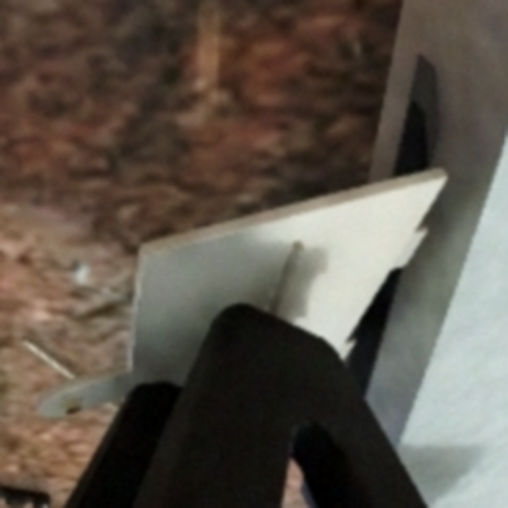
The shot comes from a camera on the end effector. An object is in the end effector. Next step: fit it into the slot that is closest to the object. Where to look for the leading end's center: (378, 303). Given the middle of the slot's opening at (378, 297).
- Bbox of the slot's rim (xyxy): [339, 101, 426, 424]
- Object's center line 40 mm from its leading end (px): (70, 399)
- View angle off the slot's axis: 64.3 degrees
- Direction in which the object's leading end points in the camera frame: [0.91, -0.28, 0.30]
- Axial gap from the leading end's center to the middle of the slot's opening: 1.5 mm
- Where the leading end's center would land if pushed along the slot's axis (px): (388, 300)
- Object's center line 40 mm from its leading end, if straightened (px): (69, 397)
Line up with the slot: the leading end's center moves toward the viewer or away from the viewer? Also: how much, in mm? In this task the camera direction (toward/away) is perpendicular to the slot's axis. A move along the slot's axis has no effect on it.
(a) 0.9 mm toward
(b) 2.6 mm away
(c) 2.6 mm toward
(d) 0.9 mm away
b
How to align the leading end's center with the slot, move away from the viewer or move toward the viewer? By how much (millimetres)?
Away, 2.6 mm
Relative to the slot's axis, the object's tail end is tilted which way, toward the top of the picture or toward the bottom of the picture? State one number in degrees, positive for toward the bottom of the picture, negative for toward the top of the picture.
0.3
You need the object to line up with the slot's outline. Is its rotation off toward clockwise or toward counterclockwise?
It's off toward clockwise.
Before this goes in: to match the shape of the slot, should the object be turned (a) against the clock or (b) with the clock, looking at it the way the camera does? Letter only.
a
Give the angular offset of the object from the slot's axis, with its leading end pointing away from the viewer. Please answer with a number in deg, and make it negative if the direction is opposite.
1.2
